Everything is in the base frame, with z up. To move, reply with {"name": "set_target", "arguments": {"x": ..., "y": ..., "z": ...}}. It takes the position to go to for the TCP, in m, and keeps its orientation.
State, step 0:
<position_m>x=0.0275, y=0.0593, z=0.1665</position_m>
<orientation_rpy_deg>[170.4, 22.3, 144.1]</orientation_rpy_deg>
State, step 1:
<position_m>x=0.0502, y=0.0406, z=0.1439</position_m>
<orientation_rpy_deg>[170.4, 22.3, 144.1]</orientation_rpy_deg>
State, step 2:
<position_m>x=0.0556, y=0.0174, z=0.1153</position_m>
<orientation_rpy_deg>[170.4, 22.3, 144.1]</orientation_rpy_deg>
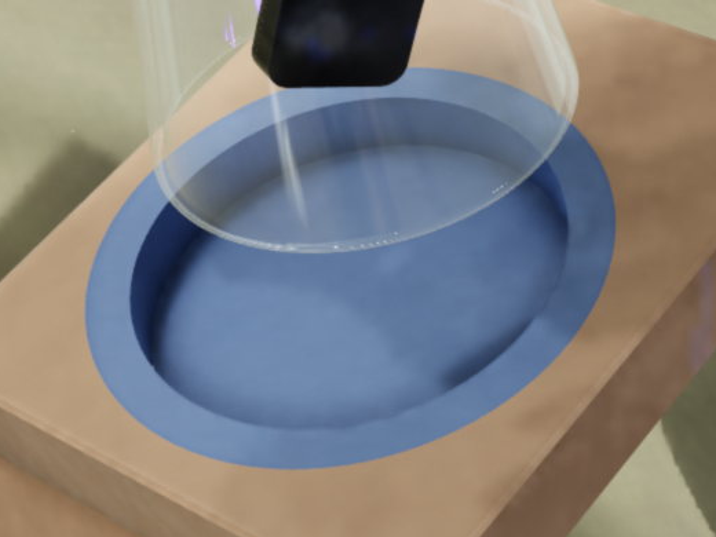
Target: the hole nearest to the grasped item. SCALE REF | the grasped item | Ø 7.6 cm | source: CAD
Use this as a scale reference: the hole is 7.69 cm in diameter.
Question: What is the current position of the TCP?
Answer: x=0.0556, y=0.0174, z=0.1153

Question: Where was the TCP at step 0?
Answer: x=0.0275, y=0.0593, z=0.1665

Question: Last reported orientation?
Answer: [170.4, 22.3, 144.1]
